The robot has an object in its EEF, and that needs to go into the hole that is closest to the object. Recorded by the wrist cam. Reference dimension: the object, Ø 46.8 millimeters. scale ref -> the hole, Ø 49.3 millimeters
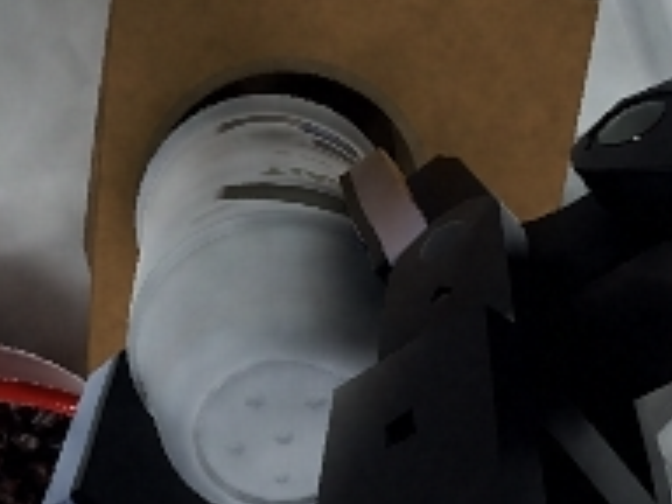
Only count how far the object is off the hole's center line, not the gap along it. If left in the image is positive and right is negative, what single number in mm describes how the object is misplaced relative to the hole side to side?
+3 mm

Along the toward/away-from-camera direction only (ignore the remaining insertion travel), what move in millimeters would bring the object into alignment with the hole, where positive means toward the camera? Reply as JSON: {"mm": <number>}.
{"mm": 2}

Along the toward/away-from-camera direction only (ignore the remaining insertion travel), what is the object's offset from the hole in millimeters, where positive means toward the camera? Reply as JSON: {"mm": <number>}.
{"mm": -2}

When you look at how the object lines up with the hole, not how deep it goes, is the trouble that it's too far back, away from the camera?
Yes
